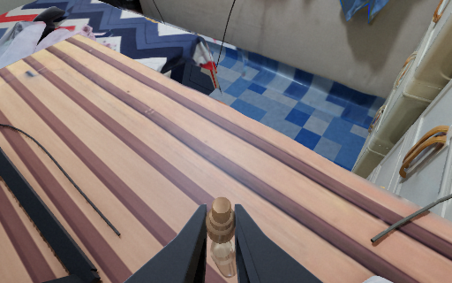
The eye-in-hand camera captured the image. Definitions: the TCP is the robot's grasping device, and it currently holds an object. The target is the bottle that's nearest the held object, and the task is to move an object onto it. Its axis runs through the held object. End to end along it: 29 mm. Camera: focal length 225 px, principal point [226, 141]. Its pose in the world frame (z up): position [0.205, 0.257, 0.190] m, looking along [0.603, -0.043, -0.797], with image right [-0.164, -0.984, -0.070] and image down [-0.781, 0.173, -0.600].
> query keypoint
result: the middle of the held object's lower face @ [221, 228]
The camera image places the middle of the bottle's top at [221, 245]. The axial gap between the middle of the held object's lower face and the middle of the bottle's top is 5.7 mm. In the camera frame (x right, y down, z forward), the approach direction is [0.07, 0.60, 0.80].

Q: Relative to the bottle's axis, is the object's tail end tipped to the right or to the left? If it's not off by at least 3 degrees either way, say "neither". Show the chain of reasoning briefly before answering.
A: Bottom at [221, 228]
20 mm back along its center line: [221, 213]
If it were straight, that would be at [217, 215]
The difference has a component of 4.1 px to the right
At about 2.34 px/mm, that's 4.1 / 2.34 = 1.8 mm
Its tail end leans asin(1.8 / 20) = 5° that way, so its bottom points to the left
=> right
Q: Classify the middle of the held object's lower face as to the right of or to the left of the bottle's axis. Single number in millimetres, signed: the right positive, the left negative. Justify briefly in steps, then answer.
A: Bottom at [221, 228], bottle at [221, 245]
Gap along the axis ≈ 5.7 mm
Pushed straight on, it lands at [222, 232]
Its miss has a component of 0.6 px to the right
Scale that way ≈ 1.97 px/mm
Offset = 0.6 / 1.97 = 0.3 mm
=> 0.3
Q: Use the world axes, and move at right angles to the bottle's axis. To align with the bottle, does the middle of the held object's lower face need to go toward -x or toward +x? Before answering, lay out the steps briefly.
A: Move to the right ≈ -0.3 mm, along [-0.16, -0.99, 0.00]
Move toward the bottom of the picture ≈ 6.7 mm, along [-0.99, 0.16, 0.00]
x: -0.3 × -0.16 + 6.7 × -0.99 = -6.6 mm
=> -x
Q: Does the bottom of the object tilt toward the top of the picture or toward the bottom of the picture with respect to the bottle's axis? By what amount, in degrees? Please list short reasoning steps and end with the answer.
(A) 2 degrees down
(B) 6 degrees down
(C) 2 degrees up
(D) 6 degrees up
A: Bottom at [221, 228]
20 mm back along its center line: [221, 213]
If it were straight, that would be at [217, 215]
The difference has a component of 1.3 px toward the top of the picture
At about 2.34 px/mm, that's 1.3 / 2.34 = 0.6 mm
Its tail end leans asin(0.6 / 20) = 2° that way, so its bottom points toward the bottom of the picture
=> A
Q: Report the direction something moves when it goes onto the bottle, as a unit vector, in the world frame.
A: [0.00, 0.00, -1.00]
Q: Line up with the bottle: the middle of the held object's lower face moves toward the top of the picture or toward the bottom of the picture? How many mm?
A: down, 6.7 mm
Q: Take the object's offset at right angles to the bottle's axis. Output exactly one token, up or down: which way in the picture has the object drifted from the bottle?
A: up
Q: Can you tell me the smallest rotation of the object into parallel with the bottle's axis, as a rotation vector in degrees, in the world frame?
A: [-5, -1, 0]
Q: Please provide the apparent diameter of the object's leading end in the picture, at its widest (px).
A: 29 px
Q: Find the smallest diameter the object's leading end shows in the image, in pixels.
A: 28 px
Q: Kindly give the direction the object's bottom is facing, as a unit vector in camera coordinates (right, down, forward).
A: [-0.02, 0.62, 0.78]
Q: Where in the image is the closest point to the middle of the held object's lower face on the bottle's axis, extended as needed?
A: [220, 243]
